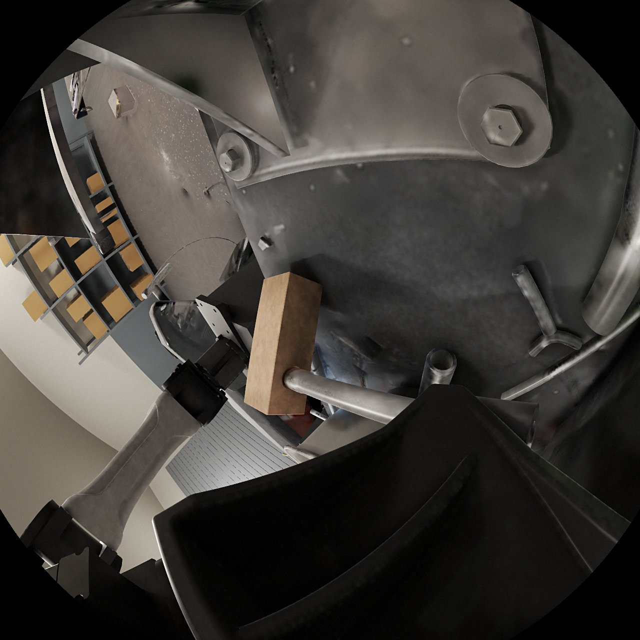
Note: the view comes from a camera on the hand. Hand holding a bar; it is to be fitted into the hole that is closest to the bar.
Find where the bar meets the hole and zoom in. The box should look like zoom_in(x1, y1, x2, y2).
zoom_in(240, 320, 360, 440)
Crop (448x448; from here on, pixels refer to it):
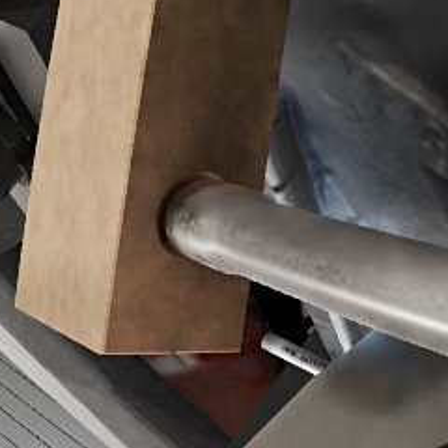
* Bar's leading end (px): (202, 217)
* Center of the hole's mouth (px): (195, 214)
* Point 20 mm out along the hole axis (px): (272, 234)
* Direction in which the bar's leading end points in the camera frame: [-0.54, 0.04, 0.84]
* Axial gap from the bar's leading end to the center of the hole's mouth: 2 mm
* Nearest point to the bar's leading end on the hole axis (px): (202, 216)
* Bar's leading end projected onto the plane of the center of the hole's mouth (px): (195, 215)
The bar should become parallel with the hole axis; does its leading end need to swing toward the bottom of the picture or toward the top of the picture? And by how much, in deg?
2 deg down
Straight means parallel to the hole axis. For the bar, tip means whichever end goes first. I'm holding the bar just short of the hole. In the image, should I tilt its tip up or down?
Down
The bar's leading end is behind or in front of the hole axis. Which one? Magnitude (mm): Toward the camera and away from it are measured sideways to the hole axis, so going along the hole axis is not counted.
0 mm
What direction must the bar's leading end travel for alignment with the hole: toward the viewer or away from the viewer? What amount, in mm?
0 mm
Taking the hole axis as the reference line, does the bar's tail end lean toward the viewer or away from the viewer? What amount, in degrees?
9 deg toward
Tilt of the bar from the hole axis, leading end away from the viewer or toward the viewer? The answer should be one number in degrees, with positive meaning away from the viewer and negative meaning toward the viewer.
9
